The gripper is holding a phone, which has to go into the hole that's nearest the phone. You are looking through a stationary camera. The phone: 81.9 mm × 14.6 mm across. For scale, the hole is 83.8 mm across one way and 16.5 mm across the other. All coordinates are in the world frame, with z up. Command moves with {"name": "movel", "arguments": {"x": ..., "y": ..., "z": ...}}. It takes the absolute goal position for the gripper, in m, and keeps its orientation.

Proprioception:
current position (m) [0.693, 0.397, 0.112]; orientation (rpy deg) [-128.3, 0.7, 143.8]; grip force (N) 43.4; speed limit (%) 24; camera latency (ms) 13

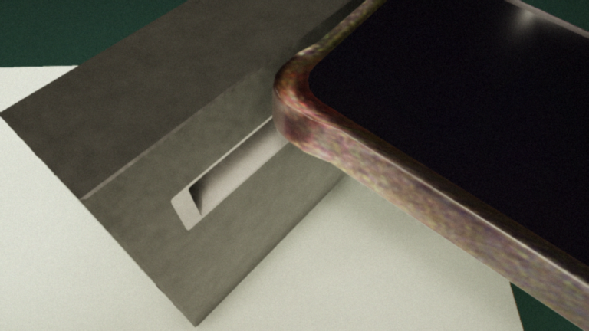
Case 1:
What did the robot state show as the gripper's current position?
[0.693, 0.397, 0.112]
